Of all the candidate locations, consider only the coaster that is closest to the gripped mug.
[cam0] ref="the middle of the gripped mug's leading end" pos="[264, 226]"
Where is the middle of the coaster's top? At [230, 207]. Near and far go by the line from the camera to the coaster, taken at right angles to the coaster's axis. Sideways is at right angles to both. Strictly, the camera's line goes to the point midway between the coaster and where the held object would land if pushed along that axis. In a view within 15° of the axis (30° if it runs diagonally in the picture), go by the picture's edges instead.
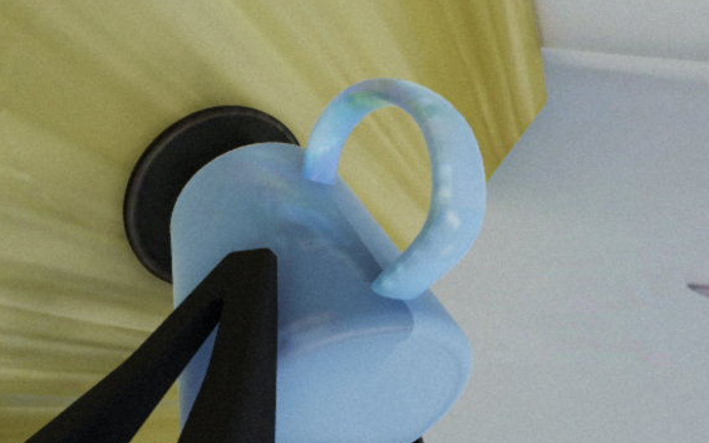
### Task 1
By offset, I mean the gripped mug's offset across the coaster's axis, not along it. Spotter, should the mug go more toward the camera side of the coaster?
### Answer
No
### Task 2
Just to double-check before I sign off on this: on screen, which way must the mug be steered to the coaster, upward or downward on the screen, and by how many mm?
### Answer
Downward, 5.0 mm
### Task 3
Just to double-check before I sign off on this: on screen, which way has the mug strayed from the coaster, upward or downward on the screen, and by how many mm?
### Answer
Upward, 5.0 mm
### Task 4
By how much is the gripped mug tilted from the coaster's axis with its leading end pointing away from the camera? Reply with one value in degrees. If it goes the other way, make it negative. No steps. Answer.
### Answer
+8.4
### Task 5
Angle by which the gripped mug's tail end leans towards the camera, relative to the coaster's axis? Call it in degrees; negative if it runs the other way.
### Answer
+8.4
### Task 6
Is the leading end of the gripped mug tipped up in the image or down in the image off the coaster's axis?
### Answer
up
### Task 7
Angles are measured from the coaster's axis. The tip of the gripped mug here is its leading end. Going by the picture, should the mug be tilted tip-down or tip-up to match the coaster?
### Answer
tip-down
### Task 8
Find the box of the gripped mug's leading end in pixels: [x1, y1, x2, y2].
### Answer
[170, 141, 347, 291]
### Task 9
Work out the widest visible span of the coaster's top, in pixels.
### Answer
201
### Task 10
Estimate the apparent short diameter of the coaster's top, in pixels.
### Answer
164
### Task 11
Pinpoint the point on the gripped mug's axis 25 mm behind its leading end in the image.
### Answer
[278, 261]
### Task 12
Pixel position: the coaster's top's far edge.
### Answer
[279, 252]
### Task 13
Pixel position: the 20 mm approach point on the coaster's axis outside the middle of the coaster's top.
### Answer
[247, 223]
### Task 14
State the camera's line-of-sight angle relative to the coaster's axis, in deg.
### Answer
37.3
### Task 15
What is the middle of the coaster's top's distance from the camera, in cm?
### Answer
21.1 cm
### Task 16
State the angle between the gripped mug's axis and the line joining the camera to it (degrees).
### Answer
37.5
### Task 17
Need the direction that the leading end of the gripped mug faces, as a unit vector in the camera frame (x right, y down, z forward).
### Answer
[-0.28, -0.58, 0.77]
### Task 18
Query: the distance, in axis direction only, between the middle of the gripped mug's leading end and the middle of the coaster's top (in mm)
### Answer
45.7
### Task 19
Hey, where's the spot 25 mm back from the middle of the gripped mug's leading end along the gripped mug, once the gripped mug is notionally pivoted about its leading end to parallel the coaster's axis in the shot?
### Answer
[296, 254]
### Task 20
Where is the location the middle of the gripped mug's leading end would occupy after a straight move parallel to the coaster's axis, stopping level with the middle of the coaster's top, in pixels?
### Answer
[221, 187]
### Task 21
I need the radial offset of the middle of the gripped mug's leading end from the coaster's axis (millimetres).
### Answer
14.6
